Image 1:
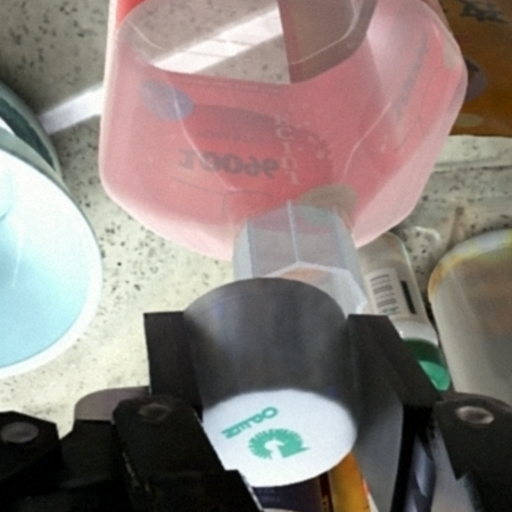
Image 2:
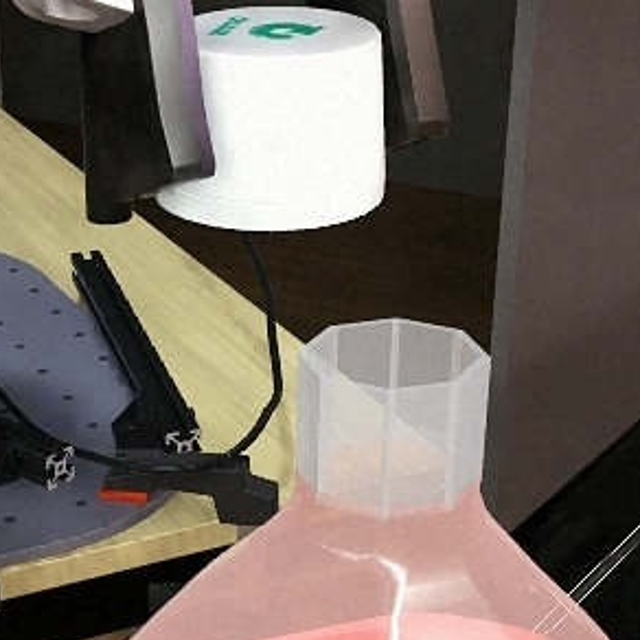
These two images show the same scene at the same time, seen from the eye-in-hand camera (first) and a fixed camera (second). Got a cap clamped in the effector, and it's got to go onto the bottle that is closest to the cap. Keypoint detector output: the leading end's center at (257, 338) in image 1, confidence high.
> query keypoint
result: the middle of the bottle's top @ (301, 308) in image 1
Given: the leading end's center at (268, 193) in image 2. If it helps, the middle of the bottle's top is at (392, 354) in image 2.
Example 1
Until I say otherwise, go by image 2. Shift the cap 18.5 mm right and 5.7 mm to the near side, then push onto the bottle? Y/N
Yes. It's already straight, so go ahead.

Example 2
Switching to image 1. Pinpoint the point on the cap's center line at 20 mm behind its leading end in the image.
(269, 425)

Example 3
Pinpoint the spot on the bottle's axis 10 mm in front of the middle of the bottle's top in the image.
(307, 342)

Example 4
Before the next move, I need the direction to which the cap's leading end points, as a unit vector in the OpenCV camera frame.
[0.01, -0.73, 0.68]

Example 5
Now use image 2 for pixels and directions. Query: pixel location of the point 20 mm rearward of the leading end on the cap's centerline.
(272, 54)

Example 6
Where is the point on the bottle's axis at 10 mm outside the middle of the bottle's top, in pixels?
(395, 289)

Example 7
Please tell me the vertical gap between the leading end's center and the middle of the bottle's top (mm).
22.5 mm

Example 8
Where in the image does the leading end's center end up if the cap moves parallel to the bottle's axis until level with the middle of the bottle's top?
(266, 337)

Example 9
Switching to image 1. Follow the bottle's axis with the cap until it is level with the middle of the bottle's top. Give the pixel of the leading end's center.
(248, 257)

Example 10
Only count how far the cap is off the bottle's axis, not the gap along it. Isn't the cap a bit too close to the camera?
Yes

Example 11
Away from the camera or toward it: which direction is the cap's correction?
Away from the camera.

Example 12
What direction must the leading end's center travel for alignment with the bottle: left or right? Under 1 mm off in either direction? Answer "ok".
right

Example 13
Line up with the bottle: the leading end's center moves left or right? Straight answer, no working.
right
